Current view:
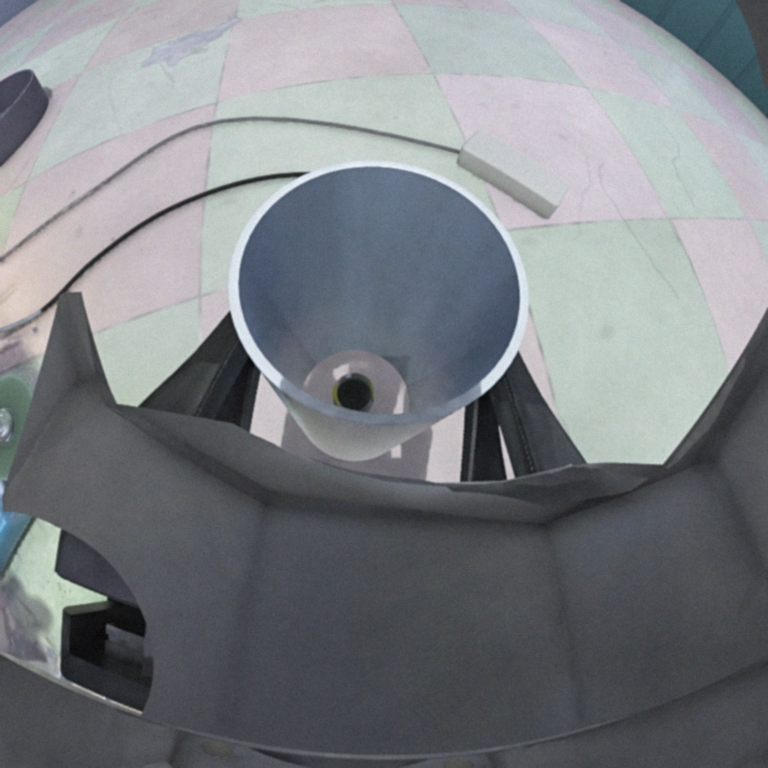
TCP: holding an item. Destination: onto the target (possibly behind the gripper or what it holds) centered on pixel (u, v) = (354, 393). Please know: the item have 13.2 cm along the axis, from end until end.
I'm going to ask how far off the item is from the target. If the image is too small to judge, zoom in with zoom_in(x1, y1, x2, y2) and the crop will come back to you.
zoom_in(280, 310, 440, 470)
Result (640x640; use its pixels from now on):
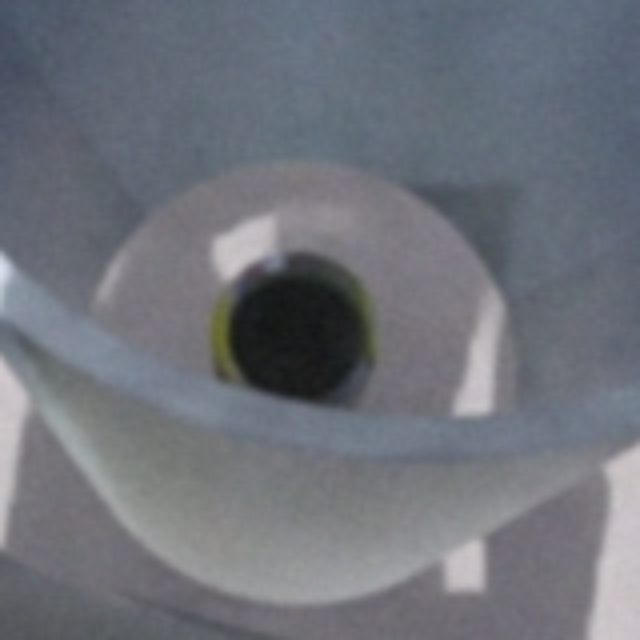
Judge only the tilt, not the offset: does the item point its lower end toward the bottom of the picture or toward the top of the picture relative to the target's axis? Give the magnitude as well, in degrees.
0°
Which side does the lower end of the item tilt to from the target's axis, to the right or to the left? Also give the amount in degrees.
Left, 1°
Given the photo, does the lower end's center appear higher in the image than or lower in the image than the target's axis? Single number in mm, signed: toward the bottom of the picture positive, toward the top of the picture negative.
6.8
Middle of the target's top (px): (296, 332)
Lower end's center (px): (299, 369)
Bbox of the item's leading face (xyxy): [67, 148, 529, 602]
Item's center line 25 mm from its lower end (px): (308, 326)
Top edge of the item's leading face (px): (304, 147)
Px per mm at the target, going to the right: 7.4
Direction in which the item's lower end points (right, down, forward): [-0.11, 0.24, 0.96]
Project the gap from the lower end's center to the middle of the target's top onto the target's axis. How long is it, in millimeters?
Can't tell exactly from nearly end-on: probably 0 to 20 mm. A look from the side would settle it.
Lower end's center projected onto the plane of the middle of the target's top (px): (297, 382)
